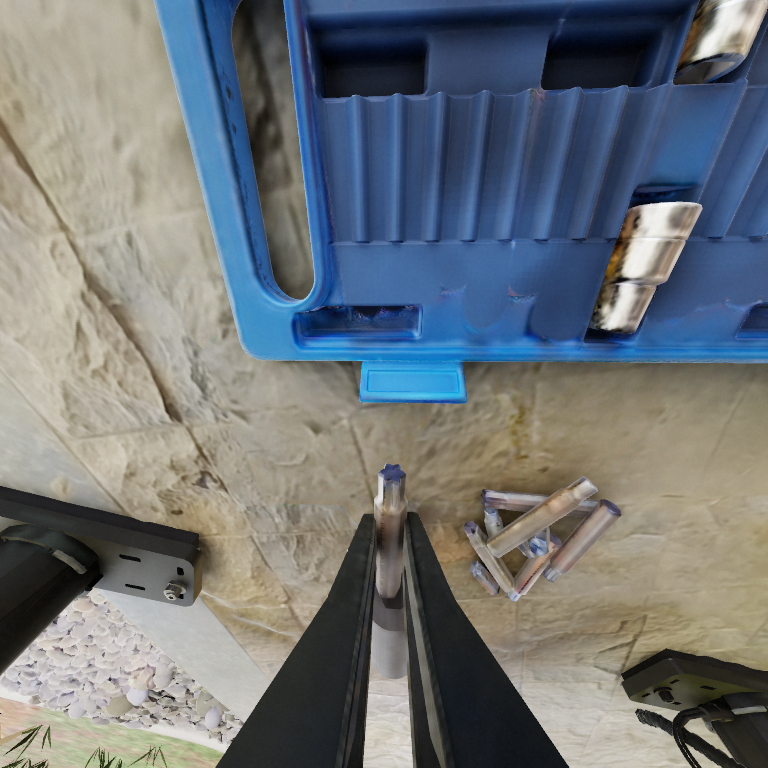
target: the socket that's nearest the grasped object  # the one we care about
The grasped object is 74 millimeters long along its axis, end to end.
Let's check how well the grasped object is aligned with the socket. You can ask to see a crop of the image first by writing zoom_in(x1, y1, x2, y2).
zoom_in(340, 500, 460, 620)
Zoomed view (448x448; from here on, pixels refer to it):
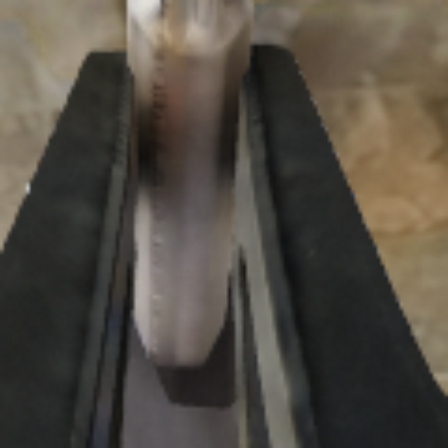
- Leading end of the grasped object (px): x=178, y=320
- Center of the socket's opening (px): x=202, y=343
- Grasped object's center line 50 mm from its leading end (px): x=188, y=76
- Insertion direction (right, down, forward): [0.01, 0.91, 0.42]
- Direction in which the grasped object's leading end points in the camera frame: [-0.01, 0.86, 0.51]
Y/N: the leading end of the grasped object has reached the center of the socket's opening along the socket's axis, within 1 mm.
Yes
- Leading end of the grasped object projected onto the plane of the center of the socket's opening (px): x=178, y=324
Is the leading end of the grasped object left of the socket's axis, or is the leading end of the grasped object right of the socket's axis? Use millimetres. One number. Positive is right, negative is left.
-3
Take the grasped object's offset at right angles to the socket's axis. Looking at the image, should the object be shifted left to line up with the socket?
No
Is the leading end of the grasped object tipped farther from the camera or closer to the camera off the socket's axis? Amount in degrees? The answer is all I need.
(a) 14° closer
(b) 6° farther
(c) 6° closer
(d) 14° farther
b
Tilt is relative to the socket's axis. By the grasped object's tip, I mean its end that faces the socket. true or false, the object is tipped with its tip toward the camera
false
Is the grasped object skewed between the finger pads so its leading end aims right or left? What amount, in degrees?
0°
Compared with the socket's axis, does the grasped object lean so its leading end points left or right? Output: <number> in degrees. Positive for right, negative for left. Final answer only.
-1
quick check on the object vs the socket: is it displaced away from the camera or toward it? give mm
away from the camera, 2 mm
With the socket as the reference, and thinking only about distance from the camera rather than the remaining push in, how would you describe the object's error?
Further from the camera than the target
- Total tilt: 6°
